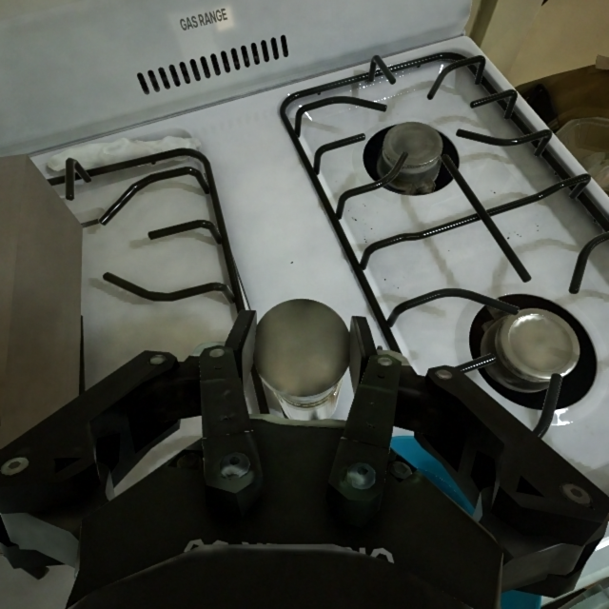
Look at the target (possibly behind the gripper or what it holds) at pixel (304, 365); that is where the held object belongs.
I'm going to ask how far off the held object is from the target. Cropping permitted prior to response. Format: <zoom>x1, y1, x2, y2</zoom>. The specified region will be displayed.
<zoom>250, 270, 390, 410</zoom>
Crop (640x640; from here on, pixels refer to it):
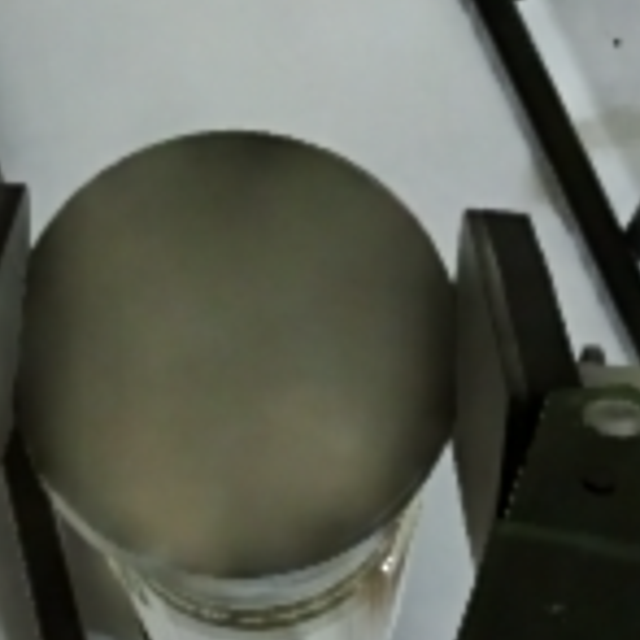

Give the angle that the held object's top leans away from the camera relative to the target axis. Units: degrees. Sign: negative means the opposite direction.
-4.2

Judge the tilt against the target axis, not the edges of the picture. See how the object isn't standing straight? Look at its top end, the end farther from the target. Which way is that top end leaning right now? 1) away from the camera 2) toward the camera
2

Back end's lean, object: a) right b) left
a

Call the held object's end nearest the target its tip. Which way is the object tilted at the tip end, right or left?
Left
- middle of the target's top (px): [249, 437]
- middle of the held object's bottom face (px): [232, 375]
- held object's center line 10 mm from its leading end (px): [235, 351]
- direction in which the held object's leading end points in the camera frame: [-0.04, 0.35, 0.93]
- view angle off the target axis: 15.5°
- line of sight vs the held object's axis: 13.8°
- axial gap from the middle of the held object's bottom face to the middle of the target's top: 29.3 mm
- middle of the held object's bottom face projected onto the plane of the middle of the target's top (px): [244, 449]
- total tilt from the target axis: 5.7°
